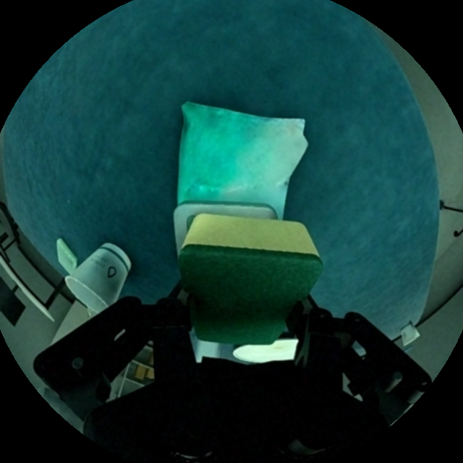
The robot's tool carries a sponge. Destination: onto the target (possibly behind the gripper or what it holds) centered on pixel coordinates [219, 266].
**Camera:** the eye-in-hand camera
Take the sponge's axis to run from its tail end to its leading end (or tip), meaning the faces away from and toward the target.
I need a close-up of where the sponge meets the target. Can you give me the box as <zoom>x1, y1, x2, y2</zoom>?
<zoom>130, 160, 370, 400</zoom>
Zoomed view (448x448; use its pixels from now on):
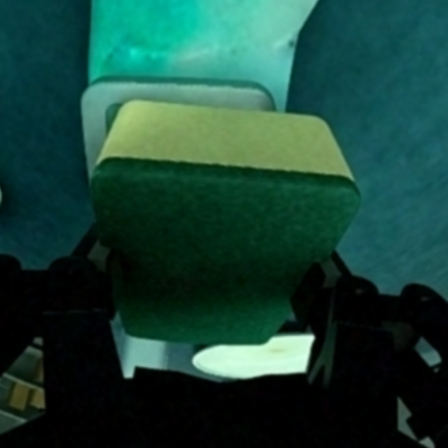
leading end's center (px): [210, 224]
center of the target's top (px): [167, 199]
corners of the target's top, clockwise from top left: [67, 75], [281, 92], [232, 273], [102, 258]
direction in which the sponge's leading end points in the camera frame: [0.07, -0.56, 0.83]
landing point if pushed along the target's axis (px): [211, 207]
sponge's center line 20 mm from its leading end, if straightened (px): [208, 267]
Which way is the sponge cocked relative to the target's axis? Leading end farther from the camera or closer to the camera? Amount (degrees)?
0.2° farther
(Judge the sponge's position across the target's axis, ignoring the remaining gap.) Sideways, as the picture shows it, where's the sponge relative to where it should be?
Too far right
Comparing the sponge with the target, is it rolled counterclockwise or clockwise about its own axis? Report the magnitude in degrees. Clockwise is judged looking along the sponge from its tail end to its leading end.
0.1° counterclockwise
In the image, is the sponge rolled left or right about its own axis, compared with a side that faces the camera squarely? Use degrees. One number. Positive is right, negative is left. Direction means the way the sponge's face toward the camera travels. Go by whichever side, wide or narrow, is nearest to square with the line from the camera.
4.8
